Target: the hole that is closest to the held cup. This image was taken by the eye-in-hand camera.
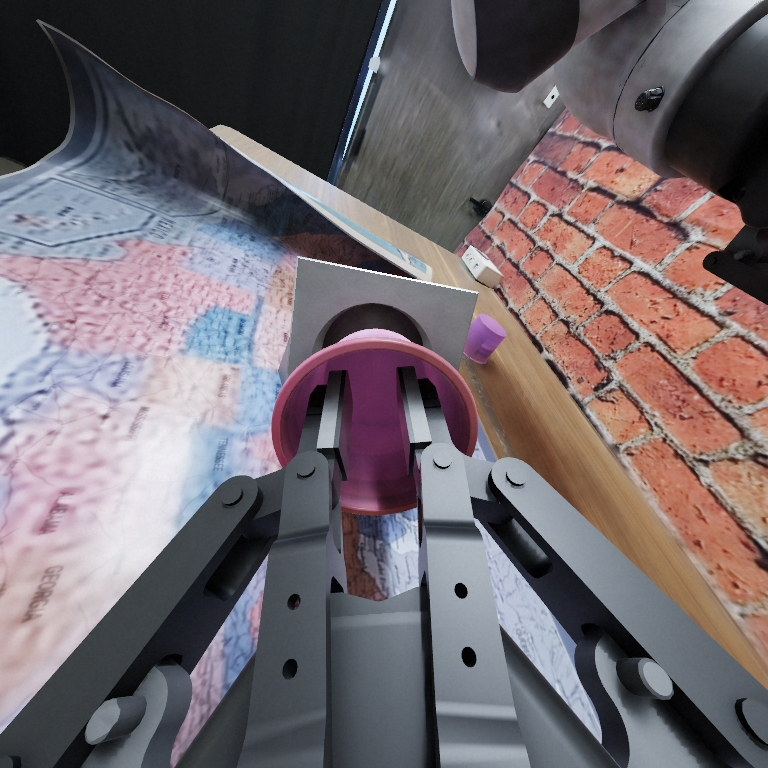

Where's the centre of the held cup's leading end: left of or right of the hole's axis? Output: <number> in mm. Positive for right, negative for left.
1.1
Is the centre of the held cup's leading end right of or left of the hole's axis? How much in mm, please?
right, 1.1 mm
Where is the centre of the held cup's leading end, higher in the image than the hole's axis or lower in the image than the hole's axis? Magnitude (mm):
lower, 6.6 mm
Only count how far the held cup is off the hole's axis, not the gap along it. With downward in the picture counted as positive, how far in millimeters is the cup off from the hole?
+6.6 mm
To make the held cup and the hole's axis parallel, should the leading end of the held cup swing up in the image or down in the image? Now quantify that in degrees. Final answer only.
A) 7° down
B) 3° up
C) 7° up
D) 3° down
A
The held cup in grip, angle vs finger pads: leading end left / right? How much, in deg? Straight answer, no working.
0°
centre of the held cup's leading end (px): (375,381)
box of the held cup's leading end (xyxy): [321, 328, 428, 427]
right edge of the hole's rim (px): (434,366)
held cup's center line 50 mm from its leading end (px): (376,435)
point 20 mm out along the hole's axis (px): (372,376)
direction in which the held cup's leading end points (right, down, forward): [-0.03, -0.39, 0.92]
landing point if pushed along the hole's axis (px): (375,379)
